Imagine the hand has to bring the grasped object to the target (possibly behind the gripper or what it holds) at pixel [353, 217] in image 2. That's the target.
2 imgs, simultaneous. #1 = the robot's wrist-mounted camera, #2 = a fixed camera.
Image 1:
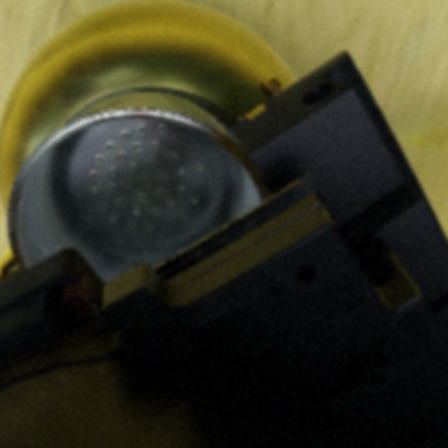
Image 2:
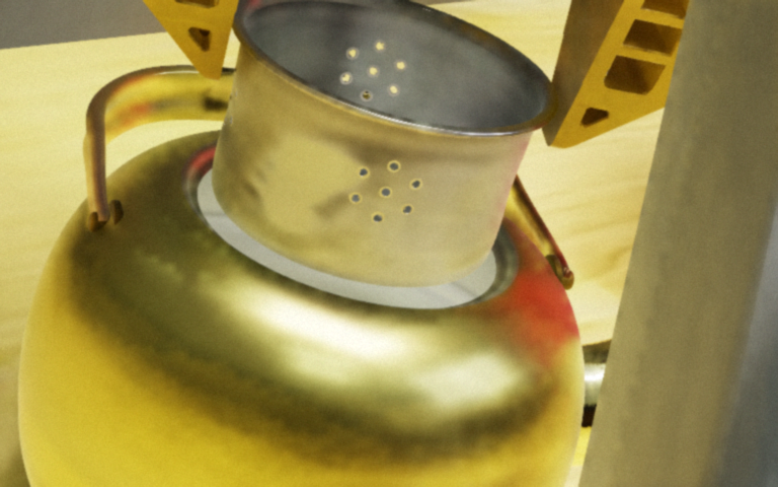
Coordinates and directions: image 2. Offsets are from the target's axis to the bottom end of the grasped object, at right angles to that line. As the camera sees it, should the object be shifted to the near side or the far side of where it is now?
the far side
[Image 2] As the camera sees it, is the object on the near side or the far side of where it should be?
the near side
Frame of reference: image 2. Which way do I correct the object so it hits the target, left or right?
right
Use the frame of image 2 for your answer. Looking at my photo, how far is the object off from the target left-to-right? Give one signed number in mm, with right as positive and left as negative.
-1 mm
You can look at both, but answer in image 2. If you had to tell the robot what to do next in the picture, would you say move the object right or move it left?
I'd say move it right.
